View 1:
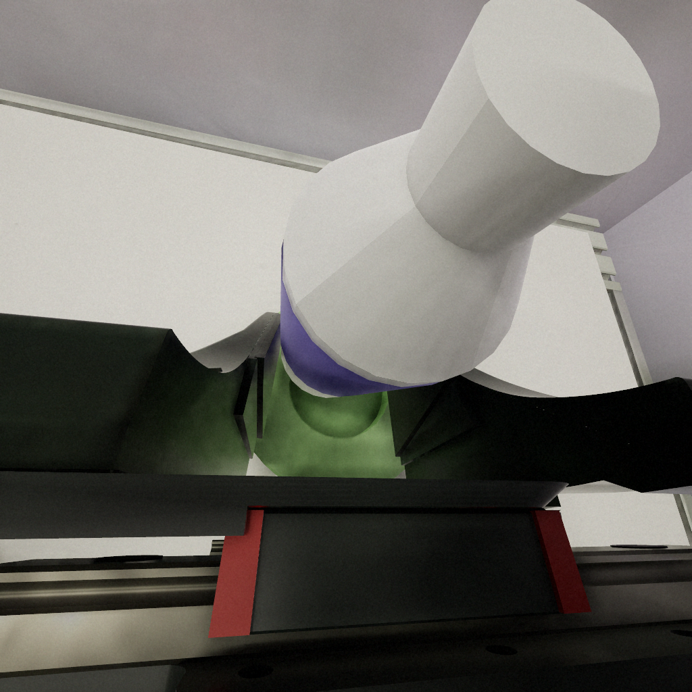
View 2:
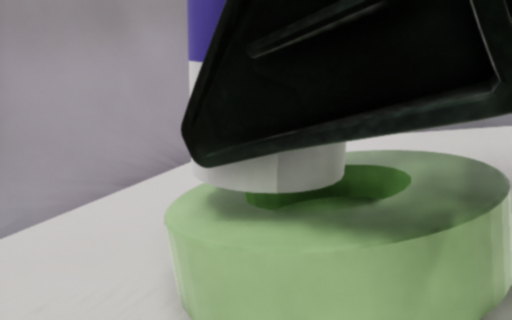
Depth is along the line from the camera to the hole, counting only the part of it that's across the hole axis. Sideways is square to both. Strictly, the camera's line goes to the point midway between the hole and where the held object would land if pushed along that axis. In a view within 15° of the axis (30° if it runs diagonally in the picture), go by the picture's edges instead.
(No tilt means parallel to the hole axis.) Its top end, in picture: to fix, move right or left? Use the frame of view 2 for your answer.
left

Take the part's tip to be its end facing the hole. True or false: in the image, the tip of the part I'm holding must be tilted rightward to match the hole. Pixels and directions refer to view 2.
True

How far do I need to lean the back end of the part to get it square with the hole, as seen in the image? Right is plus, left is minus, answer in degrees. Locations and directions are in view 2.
-9.3°

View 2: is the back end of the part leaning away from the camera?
no

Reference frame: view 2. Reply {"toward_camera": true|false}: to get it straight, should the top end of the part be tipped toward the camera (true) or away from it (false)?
{"toward_camera": false}

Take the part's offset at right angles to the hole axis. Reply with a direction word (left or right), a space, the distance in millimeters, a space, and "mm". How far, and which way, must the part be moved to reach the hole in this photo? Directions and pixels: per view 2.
right 18 mm

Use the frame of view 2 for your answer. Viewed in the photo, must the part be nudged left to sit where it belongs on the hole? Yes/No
No

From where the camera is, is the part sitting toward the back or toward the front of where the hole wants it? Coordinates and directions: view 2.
front
